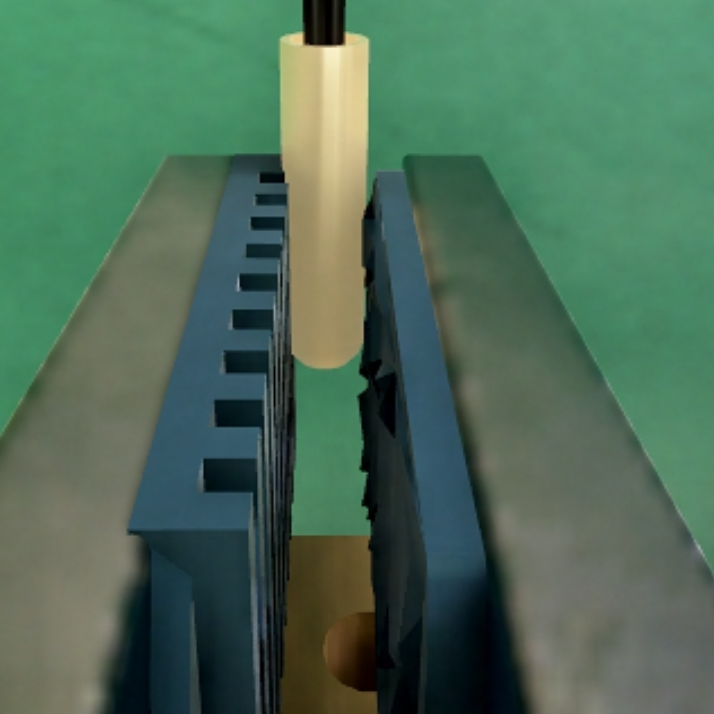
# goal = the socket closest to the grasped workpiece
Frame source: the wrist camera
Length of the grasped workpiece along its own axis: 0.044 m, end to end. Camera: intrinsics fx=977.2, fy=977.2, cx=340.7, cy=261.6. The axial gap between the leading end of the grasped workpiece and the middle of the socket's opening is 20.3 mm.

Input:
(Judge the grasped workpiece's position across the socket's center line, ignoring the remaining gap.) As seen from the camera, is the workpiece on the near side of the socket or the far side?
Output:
far

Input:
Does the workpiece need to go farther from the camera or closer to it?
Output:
Closer to the camera, by 8.9 mm.

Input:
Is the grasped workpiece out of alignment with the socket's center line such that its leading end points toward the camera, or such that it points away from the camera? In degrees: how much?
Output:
toward, 5.7°

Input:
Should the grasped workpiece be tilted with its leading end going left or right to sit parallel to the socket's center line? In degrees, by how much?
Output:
left, 1.0°

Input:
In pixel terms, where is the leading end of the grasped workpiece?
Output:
(324, 356)

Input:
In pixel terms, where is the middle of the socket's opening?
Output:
(370, 650)

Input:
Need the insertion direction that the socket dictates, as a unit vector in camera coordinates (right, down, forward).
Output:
[-0.02, 0.88, 0.47]

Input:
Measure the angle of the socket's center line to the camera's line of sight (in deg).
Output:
40.5°

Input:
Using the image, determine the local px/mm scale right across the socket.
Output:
13.3

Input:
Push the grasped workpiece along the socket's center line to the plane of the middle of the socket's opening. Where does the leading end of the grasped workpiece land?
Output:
(321, 560)

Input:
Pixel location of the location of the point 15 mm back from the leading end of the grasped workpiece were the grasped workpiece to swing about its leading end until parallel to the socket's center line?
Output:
(327, 167)
